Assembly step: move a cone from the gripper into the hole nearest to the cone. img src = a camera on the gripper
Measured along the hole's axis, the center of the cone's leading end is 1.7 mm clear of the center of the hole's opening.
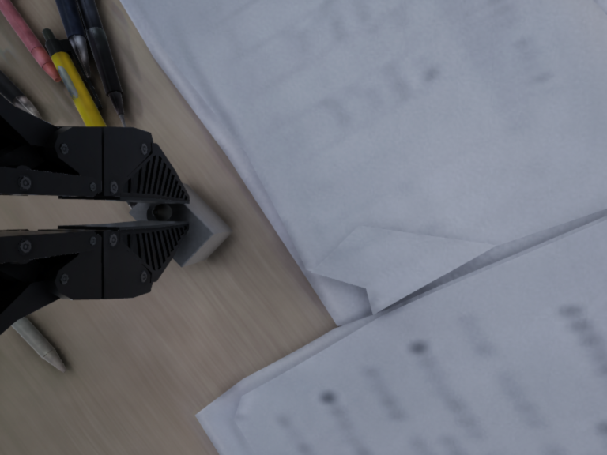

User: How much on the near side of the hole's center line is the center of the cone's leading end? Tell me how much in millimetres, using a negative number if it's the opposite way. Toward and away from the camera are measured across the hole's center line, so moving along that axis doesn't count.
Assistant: 3.6

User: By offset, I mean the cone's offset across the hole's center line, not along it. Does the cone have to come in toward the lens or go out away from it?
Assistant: out

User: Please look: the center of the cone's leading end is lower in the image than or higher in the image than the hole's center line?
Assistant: Higher

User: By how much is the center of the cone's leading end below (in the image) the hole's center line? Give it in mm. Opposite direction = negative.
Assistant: -1.5

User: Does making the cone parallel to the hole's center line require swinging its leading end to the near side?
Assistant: Yes

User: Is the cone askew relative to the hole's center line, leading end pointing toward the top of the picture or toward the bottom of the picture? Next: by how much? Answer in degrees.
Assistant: 1 degree up

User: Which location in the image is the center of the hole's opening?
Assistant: (158, 214)

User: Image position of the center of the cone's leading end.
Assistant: (163, 212)

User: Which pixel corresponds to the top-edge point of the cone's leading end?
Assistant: (163, 203)

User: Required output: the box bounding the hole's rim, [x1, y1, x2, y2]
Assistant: [146, 202, 170, 227]

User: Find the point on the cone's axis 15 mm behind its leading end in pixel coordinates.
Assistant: (157, 212)

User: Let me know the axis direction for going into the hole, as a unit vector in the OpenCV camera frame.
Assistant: [0.11, -0.03, 0.99]

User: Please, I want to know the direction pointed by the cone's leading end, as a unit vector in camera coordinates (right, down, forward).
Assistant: [-0.17, -0.04, 0.98]

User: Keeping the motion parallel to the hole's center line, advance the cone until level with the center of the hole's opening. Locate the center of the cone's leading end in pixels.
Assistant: (164, 212)
